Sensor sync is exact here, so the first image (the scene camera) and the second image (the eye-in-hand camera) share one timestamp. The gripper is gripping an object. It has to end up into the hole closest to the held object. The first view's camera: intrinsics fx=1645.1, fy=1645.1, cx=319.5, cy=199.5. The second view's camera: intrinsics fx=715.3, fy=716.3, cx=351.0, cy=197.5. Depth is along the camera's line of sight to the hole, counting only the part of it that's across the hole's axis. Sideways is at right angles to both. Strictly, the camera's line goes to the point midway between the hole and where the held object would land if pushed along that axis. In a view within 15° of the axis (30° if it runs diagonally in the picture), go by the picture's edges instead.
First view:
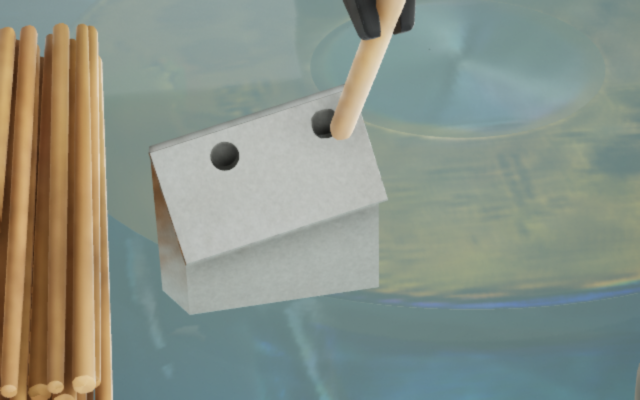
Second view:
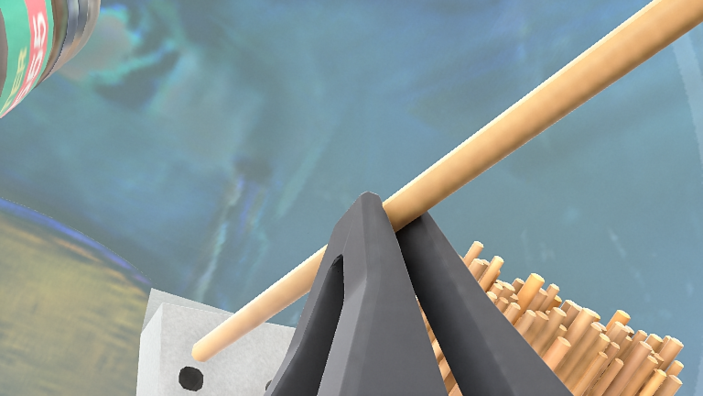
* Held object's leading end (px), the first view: x=340, y=129
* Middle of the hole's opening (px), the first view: x=326, y=123
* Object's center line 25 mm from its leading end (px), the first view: x=347, y=112
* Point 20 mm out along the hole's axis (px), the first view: x=331, y=128
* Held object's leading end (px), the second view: x=201, y=352
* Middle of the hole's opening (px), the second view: x=191, y=378
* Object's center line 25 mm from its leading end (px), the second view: x=223, y=336
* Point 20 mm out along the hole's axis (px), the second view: x=212, y=353
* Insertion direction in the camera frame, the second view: [-0.51, 0.61, 0.61]
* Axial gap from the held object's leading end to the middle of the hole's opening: 17 mm
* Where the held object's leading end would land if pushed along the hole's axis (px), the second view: x=183, y=373
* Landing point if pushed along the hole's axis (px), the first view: x=335, y=125
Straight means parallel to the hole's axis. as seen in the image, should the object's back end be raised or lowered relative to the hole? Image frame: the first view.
it should be lowered.
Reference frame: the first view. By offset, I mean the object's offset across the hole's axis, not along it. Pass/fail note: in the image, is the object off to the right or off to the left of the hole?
Off to the right
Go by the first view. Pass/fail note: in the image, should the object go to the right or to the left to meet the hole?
To the left
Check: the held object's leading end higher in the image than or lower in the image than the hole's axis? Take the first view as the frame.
Lower
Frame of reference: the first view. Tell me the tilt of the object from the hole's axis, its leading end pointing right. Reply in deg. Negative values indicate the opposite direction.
1
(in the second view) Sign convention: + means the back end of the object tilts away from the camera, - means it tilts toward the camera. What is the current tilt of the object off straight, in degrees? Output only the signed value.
-16
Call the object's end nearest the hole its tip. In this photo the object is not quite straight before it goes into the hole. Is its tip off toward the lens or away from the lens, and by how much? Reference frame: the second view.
Away from the lens, 16°
